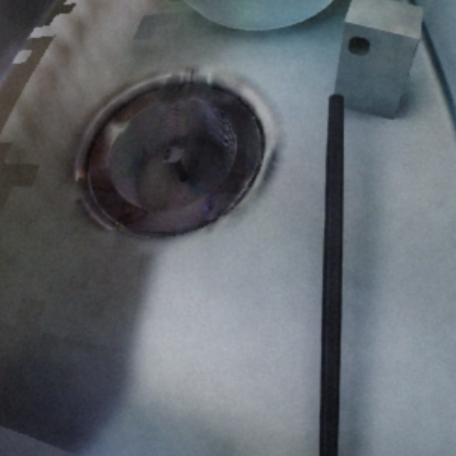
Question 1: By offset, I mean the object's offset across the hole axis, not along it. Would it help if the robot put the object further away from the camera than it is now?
No
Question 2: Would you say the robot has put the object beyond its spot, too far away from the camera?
Yes
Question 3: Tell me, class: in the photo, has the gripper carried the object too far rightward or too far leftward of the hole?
It has carried it too far leftward.
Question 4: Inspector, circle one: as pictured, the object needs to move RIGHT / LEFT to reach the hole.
Right
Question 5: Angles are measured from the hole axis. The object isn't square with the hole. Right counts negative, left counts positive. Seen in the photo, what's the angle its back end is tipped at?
-13°
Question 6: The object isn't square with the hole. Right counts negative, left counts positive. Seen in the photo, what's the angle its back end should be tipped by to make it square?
13°
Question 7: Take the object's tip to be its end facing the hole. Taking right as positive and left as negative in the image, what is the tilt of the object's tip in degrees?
-13°
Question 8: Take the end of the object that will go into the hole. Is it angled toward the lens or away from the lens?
Toward the lens
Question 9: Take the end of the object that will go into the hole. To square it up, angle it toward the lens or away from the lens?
Away from the lens
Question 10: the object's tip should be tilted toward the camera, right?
no
